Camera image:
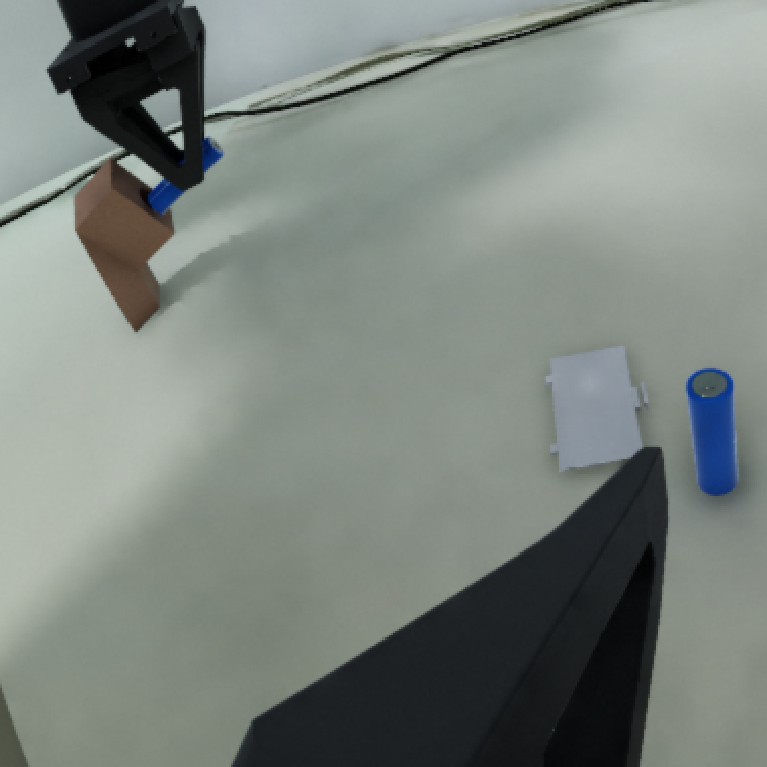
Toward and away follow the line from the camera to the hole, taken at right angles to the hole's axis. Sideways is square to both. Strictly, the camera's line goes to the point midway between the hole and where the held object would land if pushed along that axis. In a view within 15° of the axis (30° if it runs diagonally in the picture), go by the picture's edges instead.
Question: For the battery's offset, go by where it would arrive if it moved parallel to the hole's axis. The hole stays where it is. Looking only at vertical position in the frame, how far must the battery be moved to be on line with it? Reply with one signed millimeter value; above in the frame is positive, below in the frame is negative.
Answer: +5.6 mm

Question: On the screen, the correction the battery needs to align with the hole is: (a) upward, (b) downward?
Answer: (a) upward

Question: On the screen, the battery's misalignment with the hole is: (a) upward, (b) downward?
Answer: (b) downward
